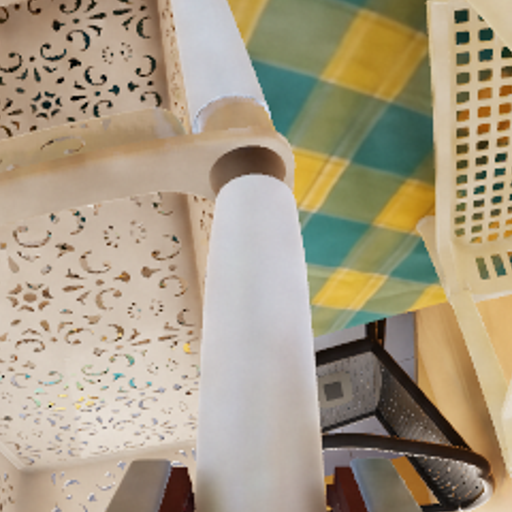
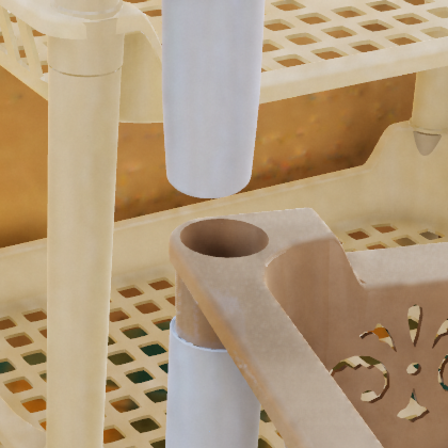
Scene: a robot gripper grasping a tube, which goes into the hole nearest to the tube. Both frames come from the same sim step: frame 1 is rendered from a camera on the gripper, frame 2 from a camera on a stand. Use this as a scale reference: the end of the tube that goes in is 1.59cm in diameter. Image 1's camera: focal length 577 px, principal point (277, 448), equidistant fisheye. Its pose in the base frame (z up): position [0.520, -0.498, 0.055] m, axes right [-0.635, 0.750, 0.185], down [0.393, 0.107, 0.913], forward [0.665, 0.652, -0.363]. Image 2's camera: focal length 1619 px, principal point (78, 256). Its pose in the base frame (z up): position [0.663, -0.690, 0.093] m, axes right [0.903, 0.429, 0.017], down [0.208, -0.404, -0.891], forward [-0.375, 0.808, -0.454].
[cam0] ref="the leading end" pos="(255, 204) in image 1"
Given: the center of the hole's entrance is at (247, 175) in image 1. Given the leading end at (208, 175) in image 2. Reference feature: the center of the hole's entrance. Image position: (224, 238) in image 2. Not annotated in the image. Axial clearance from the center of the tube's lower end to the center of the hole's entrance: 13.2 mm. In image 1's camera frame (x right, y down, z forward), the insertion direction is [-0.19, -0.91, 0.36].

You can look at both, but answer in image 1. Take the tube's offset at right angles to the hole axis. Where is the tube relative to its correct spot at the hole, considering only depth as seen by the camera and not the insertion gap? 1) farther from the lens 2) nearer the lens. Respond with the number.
2

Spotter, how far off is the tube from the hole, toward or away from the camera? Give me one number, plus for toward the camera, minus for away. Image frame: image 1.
+3.9 mm

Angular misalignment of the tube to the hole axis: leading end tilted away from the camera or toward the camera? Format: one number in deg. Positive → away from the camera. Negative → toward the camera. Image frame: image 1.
6.1

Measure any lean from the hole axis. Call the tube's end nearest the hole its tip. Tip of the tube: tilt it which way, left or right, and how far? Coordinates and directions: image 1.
8.1° to the left

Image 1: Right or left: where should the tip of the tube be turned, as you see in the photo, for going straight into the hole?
left
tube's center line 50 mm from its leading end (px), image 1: (258, 436)
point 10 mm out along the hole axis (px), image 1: (255, 207)
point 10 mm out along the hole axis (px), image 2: (227, 188)
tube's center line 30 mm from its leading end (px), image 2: (212, 27)
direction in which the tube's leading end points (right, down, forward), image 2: [0.03, 0.80, 0.60]
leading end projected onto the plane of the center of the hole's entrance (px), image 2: (204, 241)
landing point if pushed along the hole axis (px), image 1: (245, 161)
